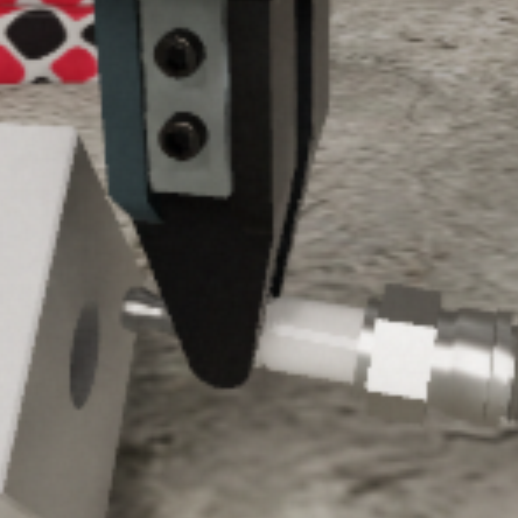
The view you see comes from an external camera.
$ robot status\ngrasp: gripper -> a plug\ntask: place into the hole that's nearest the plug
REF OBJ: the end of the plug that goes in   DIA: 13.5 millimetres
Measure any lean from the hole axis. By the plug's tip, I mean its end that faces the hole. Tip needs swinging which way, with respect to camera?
Toward the camera.

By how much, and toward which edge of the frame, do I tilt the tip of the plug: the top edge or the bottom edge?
6° toward the bottom edge

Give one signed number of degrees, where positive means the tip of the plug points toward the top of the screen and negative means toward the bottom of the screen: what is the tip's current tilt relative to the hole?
6

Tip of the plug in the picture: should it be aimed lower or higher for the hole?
lower

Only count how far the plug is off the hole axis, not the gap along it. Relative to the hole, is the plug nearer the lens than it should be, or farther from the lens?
Farther

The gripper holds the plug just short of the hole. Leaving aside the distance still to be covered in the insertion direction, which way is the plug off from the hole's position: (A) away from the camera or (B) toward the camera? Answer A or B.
A

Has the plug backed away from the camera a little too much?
Yes

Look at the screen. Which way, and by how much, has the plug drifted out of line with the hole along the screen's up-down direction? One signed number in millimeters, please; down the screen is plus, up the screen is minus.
-6.4 mm

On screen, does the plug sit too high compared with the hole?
Yes
